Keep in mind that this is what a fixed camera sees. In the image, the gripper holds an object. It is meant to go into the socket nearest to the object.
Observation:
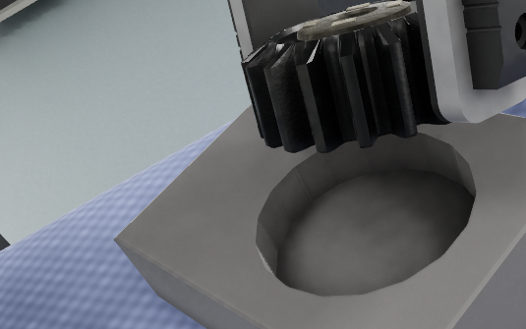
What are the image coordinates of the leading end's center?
[372, 112]
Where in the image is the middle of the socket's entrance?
[358, 206]
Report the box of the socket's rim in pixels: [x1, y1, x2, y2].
[256, 131, 476, 295]
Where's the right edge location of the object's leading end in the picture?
[489, 83]
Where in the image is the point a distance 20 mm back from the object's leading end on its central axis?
[354, 26]
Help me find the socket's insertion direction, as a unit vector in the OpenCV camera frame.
[0.43, 0.69, 0.59]
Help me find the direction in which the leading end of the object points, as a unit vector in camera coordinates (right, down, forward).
[0.27, 0.91, 0.32]
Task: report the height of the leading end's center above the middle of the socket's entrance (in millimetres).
18 mm
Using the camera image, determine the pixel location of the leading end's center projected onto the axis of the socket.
[334, 152]
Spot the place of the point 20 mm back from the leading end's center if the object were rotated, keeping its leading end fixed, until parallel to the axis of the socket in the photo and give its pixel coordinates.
[344, 41]
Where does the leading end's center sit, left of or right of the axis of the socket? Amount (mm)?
right, 11 mm
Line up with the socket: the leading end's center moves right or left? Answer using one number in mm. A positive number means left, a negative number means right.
11
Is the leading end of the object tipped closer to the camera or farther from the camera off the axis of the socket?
closer
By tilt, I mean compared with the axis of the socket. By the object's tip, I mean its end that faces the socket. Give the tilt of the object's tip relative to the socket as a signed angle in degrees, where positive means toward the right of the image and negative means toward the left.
-9°
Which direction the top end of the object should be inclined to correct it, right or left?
It should be inclined to the left.
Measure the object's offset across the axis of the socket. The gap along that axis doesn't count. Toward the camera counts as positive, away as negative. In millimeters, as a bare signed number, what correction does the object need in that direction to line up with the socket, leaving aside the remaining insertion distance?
8
